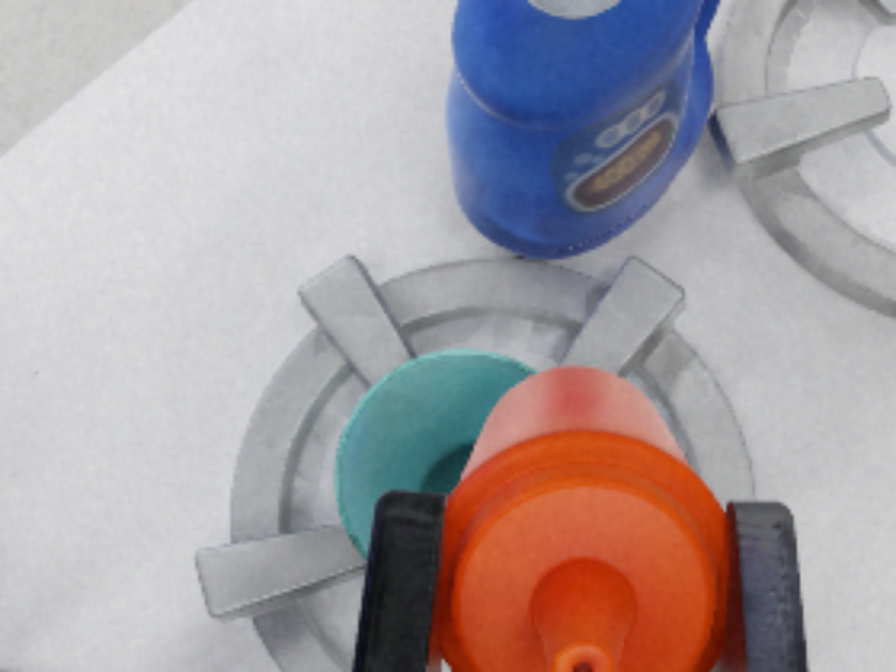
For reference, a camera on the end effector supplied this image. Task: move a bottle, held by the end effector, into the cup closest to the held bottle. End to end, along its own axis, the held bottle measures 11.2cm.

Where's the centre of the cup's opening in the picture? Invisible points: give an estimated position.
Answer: [461, 474]
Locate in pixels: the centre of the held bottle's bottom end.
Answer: [574, 461]
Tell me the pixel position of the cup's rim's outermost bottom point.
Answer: [459, 598]
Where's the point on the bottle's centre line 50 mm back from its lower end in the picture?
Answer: [578, 520]
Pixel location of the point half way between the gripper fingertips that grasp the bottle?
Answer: [580, 530]
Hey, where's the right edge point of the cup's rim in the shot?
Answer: [586, 474]
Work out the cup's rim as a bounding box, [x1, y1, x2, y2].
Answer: [340, 354, 586, 597]
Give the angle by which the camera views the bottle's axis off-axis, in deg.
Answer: 9°
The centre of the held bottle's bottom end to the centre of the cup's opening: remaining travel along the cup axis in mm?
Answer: Can't tell exactly from nearly end-on: about 1 to 24 mm. A look from the side would settle it.
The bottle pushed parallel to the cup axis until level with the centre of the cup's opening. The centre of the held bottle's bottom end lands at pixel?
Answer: [575, 467]
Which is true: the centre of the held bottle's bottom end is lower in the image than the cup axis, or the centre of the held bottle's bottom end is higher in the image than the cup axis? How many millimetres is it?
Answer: higher, 1.3 mm
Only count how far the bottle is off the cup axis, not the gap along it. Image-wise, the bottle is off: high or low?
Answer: High
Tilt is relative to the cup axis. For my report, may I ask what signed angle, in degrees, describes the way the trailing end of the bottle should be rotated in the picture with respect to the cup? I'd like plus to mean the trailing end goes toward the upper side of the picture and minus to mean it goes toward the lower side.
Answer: +18°
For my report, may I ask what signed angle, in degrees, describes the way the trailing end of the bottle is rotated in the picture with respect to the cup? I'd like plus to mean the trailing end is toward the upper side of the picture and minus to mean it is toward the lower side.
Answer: -18°
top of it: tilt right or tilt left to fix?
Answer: left
